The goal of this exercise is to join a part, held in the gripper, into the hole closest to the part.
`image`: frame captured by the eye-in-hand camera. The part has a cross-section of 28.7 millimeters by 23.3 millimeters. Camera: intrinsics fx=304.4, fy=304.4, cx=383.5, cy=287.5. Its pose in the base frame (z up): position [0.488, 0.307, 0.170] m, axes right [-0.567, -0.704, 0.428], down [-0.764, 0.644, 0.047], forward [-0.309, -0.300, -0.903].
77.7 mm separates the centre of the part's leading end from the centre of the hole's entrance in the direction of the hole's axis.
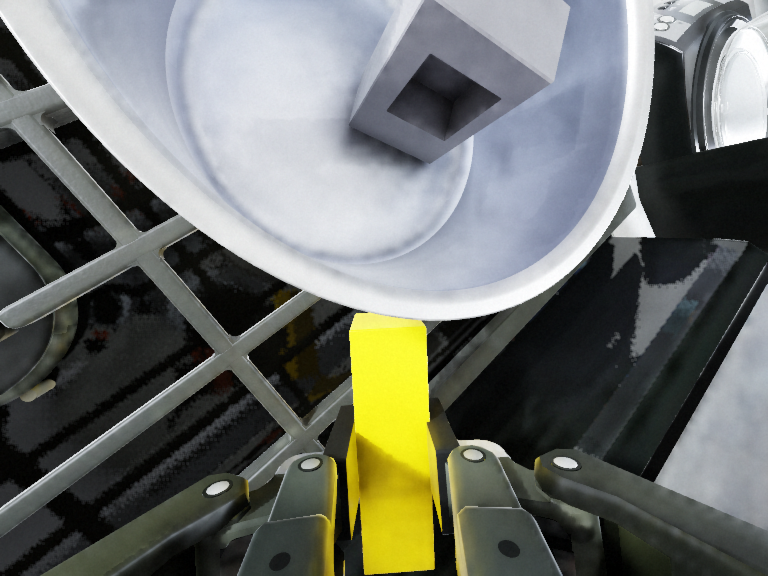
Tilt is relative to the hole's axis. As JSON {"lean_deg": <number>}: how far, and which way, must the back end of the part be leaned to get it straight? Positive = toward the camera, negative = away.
{"lean_deg": 10}

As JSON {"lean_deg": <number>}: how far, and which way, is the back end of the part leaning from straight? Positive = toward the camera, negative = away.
{"lean_deg": -10}

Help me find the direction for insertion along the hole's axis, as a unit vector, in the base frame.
[0.59, -0.81, 0.00]

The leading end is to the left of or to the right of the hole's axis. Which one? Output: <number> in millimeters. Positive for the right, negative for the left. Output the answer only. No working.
0

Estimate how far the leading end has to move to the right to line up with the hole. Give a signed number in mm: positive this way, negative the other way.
0

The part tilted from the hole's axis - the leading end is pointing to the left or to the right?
Left

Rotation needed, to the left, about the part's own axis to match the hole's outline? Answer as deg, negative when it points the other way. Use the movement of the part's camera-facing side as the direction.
-20

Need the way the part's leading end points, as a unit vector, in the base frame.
[0.82, -0.58, 0.02]

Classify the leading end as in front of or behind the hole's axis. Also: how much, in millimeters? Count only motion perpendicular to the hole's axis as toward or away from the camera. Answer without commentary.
3 mm behind

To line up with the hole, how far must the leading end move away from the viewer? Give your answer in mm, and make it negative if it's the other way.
-3
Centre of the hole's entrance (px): (438, 105)
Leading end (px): (386, 318)
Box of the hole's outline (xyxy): [385, 53, 502, 141]
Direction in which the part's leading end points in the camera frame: [-0.05, -0.99, -0.10]
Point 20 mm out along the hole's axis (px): (425, 158)
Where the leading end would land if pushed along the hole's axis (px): (436, 110)
